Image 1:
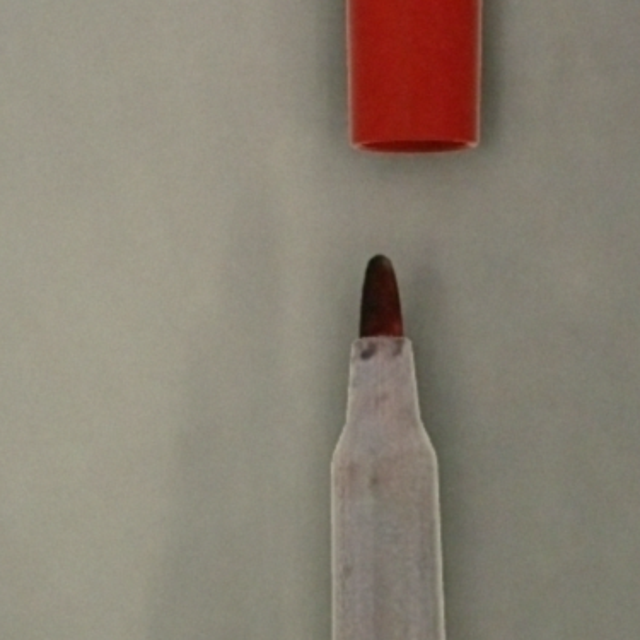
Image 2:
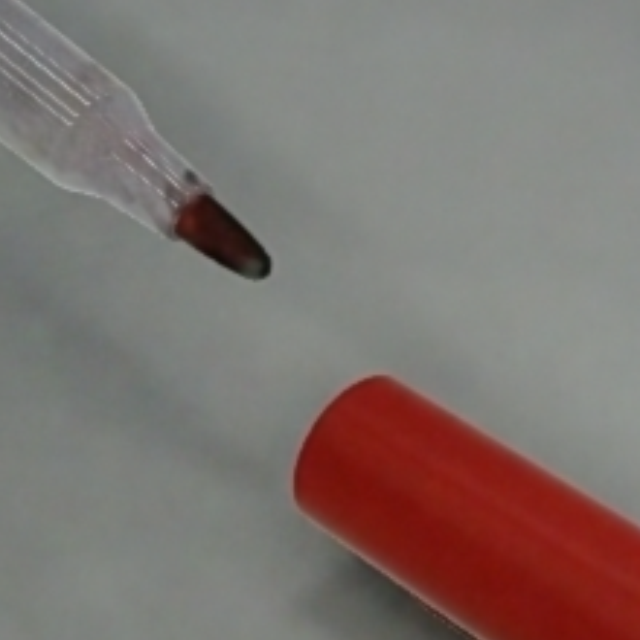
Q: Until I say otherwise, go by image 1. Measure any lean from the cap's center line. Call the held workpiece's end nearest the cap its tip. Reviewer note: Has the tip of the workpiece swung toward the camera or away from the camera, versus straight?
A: The tip has swung 12° away from the camera.

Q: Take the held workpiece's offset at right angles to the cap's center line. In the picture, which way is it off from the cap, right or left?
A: left

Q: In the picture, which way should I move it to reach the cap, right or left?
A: right

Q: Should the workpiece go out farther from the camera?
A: Yes

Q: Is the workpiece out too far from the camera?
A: No
